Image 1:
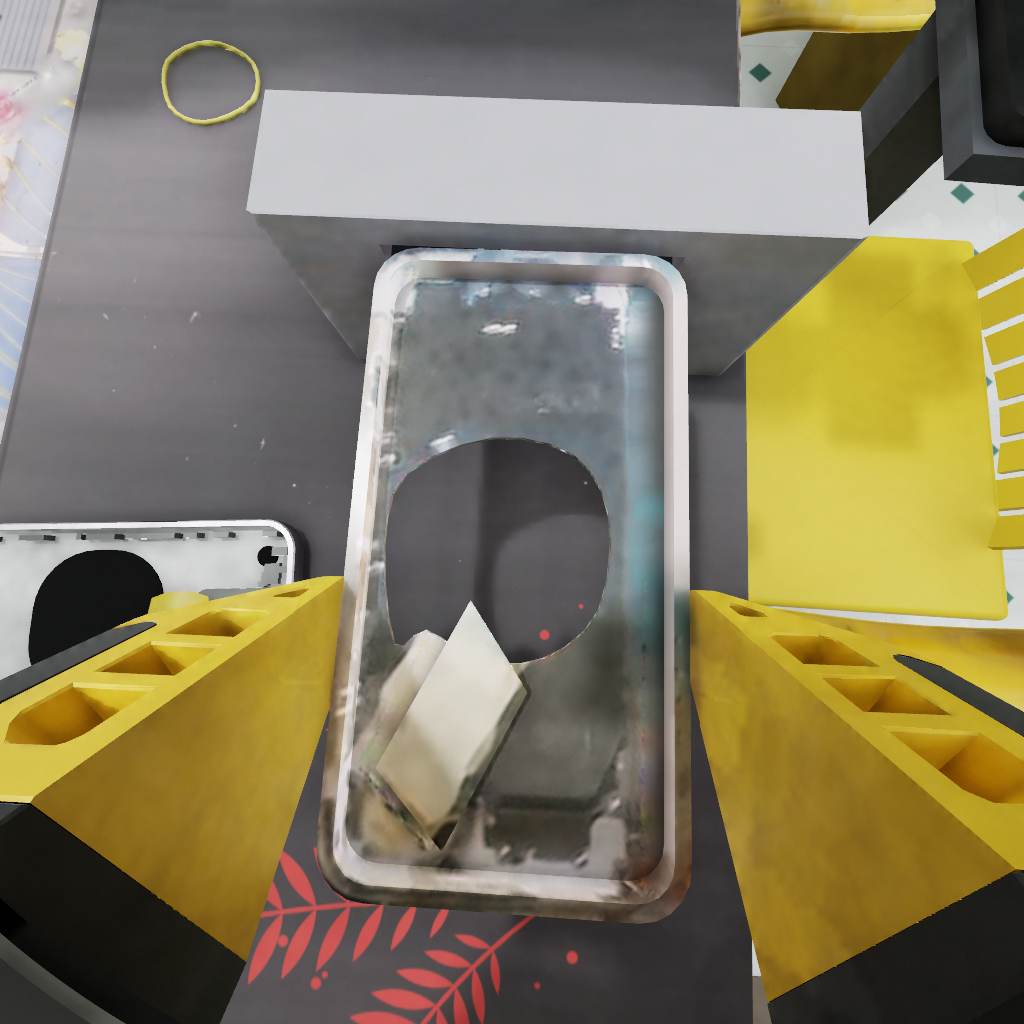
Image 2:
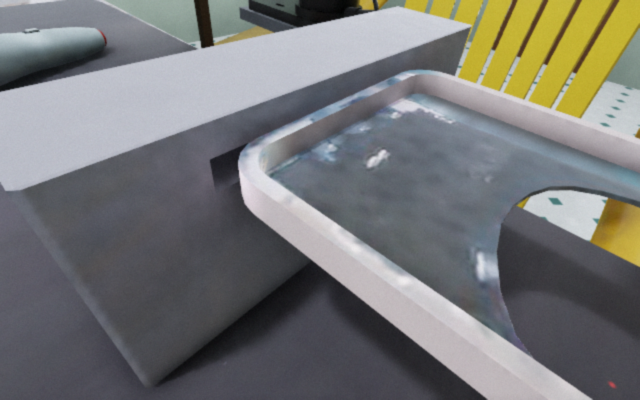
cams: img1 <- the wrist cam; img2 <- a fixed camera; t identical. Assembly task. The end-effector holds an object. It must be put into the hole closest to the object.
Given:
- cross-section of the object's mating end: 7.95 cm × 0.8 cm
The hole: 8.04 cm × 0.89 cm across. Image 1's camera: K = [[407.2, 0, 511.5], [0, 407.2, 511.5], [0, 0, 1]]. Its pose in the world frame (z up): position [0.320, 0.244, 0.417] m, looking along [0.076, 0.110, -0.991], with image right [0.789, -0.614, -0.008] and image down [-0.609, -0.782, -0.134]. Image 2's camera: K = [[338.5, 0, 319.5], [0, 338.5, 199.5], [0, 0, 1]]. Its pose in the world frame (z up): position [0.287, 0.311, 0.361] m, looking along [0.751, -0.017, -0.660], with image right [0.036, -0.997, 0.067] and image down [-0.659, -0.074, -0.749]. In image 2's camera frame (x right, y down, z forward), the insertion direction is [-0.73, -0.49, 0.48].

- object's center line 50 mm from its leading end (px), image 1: (521, 443)
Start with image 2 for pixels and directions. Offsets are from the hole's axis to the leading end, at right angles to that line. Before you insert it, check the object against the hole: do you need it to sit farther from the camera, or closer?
Farther
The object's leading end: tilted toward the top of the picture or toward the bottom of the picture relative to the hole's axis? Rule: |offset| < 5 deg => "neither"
neither
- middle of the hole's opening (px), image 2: (336, 118)
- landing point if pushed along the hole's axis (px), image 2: (337, 110)
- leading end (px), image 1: (530, 262)
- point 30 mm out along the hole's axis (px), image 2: (431, 165)
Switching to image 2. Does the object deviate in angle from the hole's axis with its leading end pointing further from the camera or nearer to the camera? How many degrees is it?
0 deg
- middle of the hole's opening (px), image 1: (530, 263)
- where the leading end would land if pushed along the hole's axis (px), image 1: (530, 256)
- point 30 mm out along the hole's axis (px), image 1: (525, 366)
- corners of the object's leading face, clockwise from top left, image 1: (399, 246), (664, 254), (654, 276), (408, 269)
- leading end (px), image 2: (341, 112)
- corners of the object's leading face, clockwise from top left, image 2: (238, 146), (410, 68), (405, 92), (242, 176)
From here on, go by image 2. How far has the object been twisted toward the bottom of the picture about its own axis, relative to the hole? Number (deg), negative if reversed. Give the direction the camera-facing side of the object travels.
1
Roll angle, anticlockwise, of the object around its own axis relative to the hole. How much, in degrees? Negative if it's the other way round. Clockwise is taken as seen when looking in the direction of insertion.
1
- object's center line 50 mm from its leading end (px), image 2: (529, 202)
